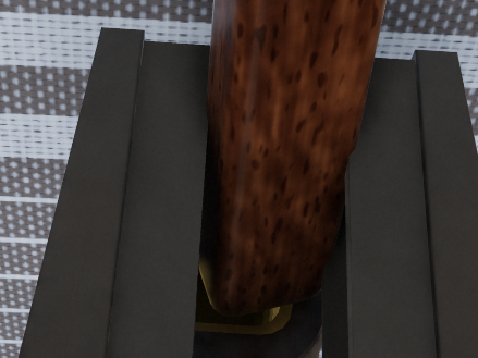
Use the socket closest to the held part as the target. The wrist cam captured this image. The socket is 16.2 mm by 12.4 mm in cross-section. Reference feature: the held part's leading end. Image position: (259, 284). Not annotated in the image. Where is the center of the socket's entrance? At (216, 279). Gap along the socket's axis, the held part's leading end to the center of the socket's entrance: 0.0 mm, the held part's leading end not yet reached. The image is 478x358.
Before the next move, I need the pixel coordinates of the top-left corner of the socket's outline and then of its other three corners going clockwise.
(156, 234), (280, 243), (280, 327), (145, 318)

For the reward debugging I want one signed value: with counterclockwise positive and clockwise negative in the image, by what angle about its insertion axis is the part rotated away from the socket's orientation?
19°

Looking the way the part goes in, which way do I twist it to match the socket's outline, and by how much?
Clockwise, 19°

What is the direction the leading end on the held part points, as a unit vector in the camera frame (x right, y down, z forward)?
[-0.07, 0.75, 0.65]

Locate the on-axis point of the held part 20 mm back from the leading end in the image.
(273, 179)

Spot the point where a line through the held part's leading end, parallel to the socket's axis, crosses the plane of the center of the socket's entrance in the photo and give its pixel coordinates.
(259, 284)

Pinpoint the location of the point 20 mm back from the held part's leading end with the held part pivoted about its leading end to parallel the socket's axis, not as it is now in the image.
(274, 179)

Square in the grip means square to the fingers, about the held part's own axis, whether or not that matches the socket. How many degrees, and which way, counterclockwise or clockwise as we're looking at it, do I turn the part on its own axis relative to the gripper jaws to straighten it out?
19 degrees clockwise

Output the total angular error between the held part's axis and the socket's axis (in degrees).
0°
